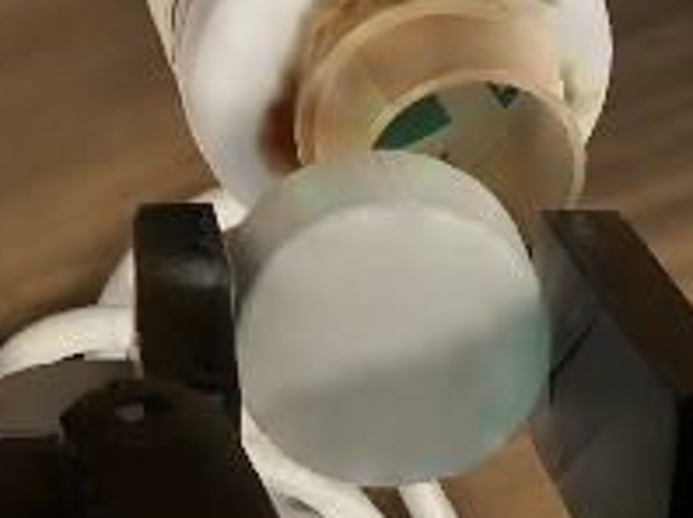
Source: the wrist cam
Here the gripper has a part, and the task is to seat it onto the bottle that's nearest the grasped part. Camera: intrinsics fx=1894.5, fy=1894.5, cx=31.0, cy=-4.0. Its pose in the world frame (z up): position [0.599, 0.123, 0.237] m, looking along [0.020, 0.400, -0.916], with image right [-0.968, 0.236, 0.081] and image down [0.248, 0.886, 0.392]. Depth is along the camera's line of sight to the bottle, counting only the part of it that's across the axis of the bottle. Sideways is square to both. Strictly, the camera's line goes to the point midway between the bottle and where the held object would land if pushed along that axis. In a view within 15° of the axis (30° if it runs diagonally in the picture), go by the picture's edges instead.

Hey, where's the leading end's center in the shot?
(372, 290)
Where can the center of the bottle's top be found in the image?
(468, 180)
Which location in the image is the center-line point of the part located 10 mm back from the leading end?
(389, 344)
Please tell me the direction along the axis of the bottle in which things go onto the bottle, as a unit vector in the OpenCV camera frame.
[-0.08, -0.39, 0.92]
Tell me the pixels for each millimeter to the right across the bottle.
11.5
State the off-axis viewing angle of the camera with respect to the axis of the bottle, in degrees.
33°
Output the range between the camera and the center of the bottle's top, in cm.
17.2 cm
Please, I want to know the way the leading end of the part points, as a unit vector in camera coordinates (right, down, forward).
[0.03, -0.30, 0.95]
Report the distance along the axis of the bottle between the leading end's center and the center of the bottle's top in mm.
3 mm
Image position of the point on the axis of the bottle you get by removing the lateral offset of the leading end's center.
(479, 197)
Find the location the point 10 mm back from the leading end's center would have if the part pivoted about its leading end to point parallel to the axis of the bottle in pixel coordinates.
(402, 355)
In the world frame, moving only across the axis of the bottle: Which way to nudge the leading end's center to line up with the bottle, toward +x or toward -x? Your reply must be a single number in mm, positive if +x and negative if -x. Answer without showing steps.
-11
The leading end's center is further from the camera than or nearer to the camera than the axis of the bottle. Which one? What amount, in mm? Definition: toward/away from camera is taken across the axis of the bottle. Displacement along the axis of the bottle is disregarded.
Further, 4 mm
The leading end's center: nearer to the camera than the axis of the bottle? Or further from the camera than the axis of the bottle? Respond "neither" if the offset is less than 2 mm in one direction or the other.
Further
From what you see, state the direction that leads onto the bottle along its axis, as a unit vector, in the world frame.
[0.00, 0.00, -1.00]
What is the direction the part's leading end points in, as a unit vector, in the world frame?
[-0.08, 0.12, -0.99]
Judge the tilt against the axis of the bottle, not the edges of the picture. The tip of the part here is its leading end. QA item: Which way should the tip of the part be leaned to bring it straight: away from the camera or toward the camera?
The tip should be leaned 8° toward the camera.
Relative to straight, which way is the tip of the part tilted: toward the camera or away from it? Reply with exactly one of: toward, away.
away
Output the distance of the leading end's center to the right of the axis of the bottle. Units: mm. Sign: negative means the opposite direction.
-12
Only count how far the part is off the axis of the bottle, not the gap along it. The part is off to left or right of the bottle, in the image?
Left
